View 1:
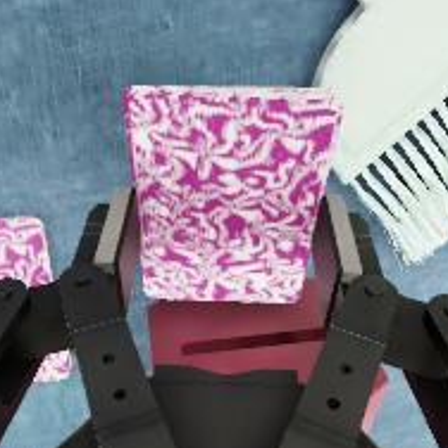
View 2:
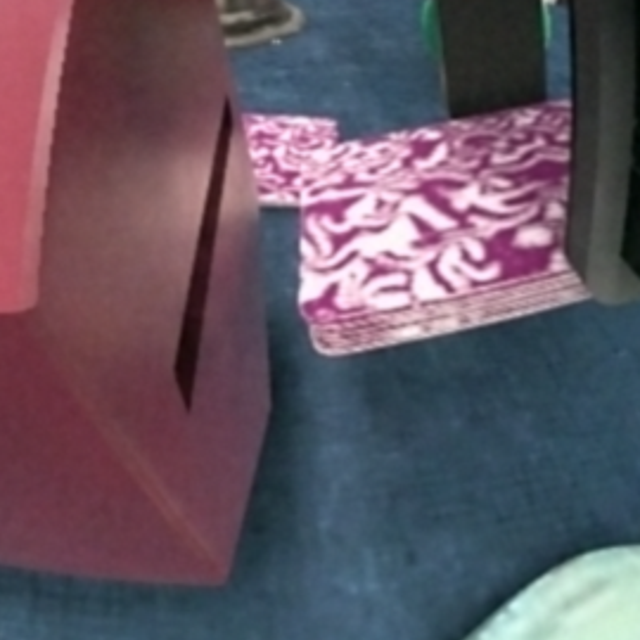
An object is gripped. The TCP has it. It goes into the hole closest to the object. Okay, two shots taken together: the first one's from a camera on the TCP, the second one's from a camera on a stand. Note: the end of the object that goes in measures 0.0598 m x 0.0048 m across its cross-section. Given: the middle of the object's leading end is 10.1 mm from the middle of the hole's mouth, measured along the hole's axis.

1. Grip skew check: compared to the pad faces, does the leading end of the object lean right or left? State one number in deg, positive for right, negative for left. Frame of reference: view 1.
0
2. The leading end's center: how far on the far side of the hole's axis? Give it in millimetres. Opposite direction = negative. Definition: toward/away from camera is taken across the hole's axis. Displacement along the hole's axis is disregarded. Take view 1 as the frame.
11.2
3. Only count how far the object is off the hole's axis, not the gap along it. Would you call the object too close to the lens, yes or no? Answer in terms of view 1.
No
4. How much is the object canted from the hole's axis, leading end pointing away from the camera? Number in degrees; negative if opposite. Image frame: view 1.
5
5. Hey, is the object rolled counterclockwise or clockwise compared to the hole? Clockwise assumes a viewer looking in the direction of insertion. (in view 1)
Clockwise
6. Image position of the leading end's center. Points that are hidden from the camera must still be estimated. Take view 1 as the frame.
[222, 297]
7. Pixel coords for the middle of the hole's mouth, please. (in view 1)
[261, 340]
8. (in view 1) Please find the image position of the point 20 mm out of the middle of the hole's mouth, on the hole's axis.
[266, 305]
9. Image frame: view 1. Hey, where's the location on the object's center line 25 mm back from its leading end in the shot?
[225, 253]
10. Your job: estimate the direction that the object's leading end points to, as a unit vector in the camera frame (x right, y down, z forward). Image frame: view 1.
[-0.02, 0.68, 0.74]
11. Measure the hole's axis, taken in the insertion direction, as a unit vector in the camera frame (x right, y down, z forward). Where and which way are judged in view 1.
[-0.03, 0.74, 0.67]
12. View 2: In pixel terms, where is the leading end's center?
[301, 227]
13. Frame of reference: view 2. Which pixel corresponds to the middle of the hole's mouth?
[212, 206]
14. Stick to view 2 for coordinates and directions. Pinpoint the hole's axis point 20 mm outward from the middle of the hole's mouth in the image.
[363, 186]
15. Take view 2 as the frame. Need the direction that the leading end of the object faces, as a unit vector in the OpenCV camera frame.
[-0.95, 0.20, 0.22]
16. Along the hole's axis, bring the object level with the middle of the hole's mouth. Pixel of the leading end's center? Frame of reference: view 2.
[241, 235]
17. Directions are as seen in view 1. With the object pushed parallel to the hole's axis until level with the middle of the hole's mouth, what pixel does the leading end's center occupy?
[221, 314]
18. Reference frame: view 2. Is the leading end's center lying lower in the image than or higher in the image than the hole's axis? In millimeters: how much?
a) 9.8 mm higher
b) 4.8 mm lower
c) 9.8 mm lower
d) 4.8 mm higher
b
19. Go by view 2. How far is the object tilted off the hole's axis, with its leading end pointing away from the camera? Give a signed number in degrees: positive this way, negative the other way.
2
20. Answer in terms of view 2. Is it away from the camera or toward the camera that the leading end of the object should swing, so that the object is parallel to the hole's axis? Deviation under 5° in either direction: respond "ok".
ok
